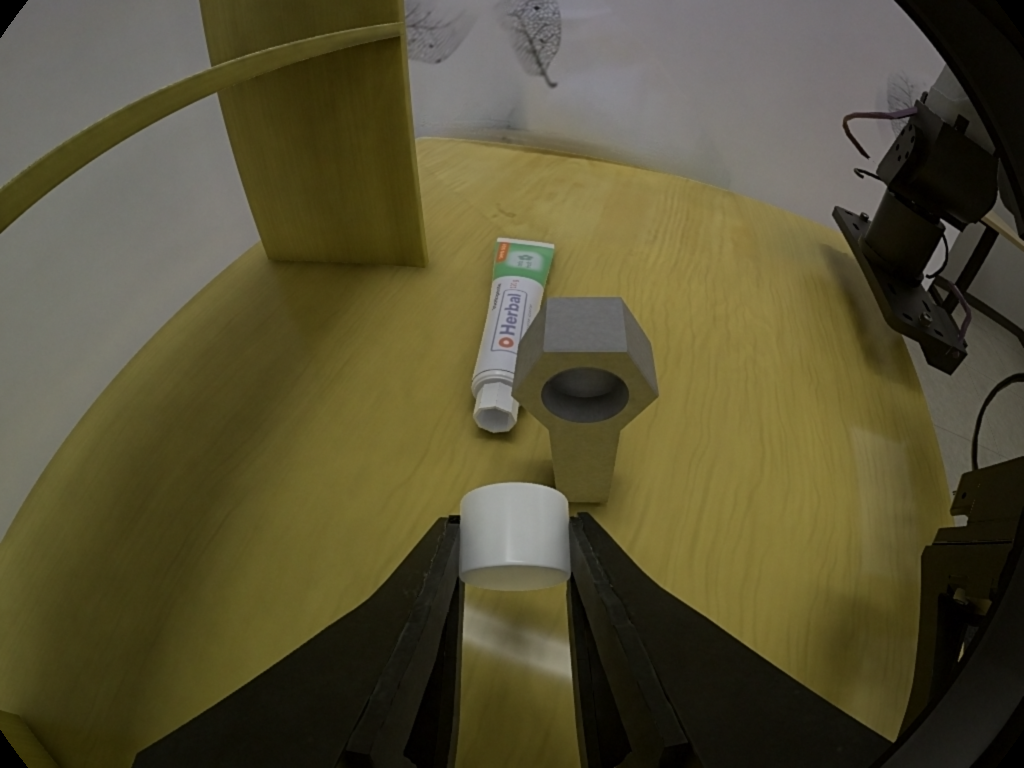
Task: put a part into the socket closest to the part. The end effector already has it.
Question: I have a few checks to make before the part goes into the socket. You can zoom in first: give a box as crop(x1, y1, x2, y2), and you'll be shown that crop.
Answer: crop(280, 280, 700, 700)
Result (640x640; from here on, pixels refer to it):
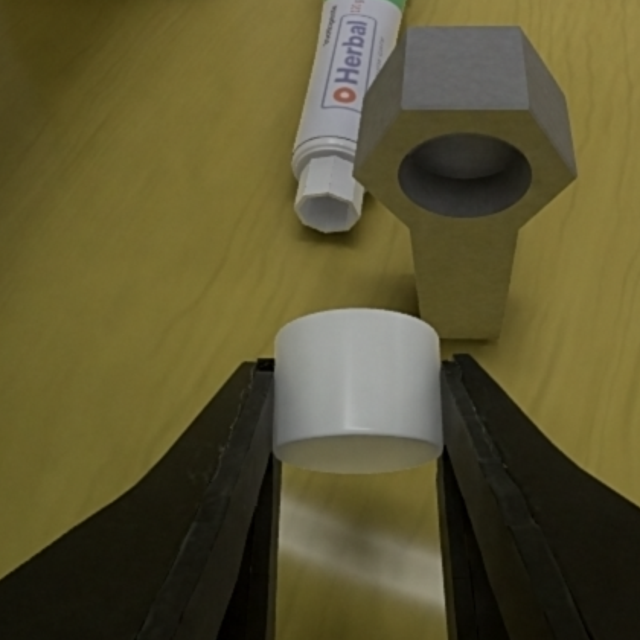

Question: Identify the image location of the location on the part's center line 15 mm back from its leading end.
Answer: (357, 436)

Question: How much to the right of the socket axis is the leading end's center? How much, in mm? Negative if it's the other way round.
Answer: -16.9

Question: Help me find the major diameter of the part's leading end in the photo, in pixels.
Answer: 164 px

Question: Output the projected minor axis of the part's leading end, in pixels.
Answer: 66 px

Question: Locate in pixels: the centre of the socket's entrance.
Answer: (464, 178)

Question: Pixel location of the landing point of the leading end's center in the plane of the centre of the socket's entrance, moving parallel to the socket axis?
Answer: (379, 150)

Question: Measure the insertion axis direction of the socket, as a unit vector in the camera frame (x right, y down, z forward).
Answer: [0.11, -0.76, 0.64]

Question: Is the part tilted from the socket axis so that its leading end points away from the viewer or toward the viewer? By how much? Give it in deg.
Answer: Toward, 0.5°

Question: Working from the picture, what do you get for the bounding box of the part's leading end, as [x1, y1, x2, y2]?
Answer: [274, 306, 438, 372]

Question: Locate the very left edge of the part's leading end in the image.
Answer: (275, 344)

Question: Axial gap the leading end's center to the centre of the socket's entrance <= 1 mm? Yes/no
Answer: No

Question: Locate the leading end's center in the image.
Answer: (357, 343)

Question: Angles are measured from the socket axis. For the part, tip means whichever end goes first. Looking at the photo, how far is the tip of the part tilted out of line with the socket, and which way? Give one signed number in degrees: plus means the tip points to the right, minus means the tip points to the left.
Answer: -6.4°

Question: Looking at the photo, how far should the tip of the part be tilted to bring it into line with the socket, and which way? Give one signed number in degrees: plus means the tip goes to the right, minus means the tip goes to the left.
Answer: 6.4°

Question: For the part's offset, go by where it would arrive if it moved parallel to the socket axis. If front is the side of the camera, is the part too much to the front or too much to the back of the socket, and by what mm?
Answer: Too much to the front, 7.3 mm.

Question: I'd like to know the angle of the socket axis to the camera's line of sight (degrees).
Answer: 51.0°

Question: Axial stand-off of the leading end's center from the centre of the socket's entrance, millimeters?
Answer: 39.9 mm
